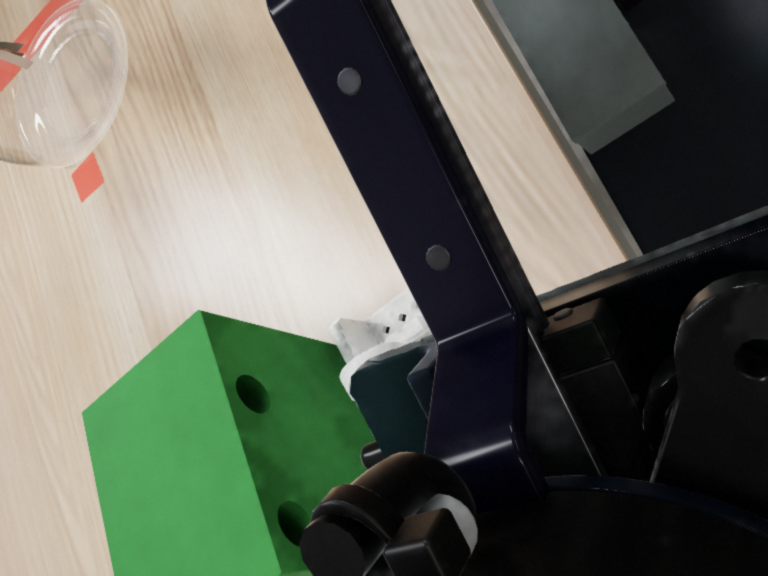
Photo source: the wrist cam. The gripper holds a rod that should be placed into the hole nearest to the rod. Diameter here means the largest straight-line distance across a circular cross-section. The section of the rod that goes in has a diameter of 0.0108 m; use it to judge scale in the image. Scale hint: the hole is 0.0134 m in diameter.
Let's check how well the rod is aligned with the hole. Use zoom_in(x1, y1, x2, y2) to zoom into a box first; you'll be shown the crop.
zoom_in(250, 396, 430, 576)
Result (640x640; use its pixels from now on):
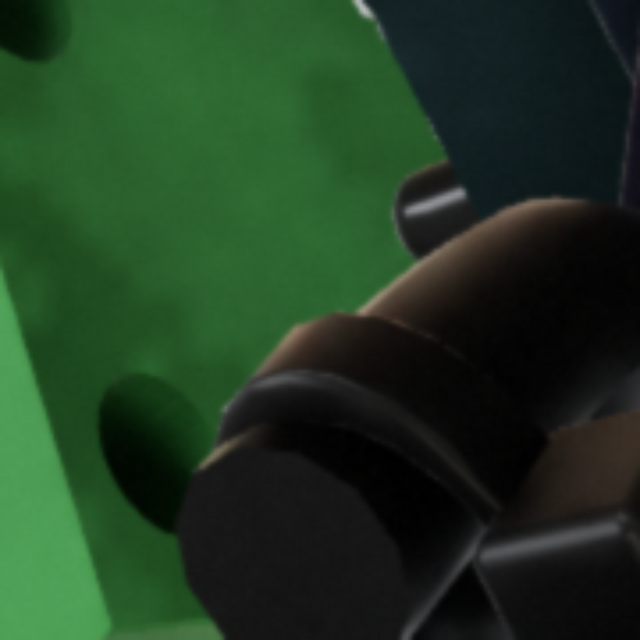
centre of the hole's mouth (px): (163, 453)
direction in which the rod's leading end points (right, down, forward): [-0.83, 0.37, 0.43]
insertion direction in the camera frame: [-0.73, 0.57, 0.38]
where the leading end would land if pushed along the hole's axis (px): (156, 396)

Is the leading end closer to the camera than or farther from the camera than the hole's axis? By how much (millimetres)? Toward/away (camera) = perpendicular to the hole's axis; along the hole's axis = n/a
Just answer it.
2.9 mm farther

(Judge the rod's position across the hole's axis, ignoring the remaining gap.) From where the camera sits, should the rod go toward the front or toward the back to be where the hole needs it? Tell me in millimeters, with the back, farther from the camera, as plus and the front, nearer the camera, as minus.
-2.9 mm

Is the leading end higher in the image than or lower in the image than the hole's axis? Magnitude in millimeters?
3.9 mm higher

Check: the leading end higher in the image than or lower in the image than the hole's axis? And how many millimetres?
3.9 mm higher

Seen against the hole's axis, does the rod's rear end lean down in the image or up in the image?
down

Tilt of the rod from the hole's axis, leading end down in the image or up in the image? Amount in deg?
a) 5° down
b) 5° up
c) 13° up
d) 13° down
c
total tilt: 13°
